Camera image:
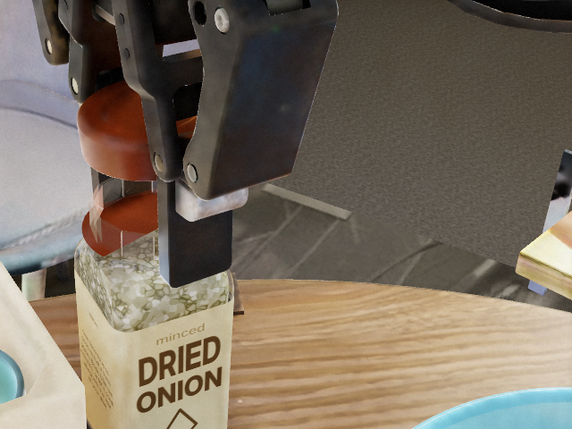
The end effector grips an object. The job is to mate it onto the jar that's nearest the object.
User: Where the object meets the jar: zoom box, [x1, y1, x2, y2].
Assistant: [50, 0, 320, 270]
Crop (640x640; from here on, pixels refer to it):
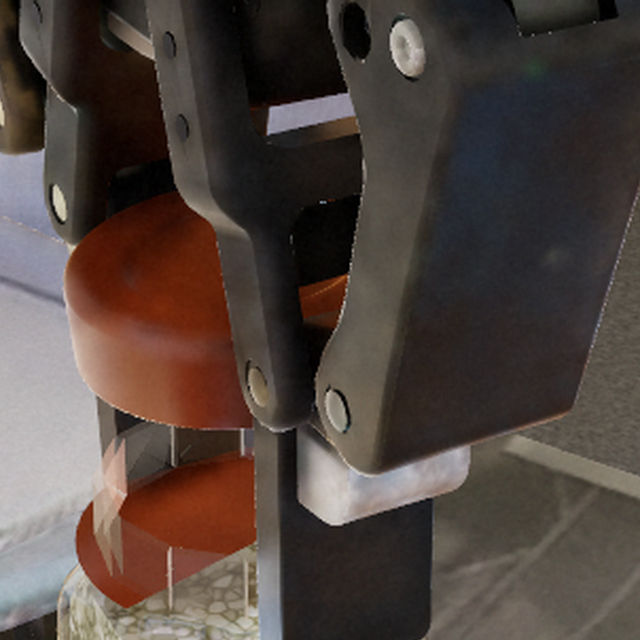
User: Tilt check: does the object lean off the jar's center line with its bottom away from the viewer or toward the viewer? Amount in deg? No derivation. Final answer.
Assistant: toward, 1°
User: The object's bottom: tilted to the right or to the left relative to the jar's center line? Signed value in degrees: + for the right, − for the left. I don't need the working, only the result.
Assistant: 6
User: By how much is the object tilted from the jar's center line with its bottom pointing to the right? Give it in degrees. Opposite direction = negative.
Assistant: 6
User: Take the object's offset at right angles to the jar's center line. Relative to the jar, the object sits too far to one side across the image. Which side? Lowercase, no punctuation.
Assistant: right
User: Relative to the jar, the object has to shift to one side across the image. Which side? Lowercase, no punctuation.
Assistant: left
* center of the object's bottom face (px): (253, 338)
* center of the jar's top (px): (243, 475)
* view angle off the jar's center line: 56°
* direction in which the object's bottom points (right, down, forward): [0.04, 0.83, 0.56]
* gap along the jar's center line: 19.9 mm
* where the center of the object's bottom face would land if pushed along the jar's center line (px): (253, 468)
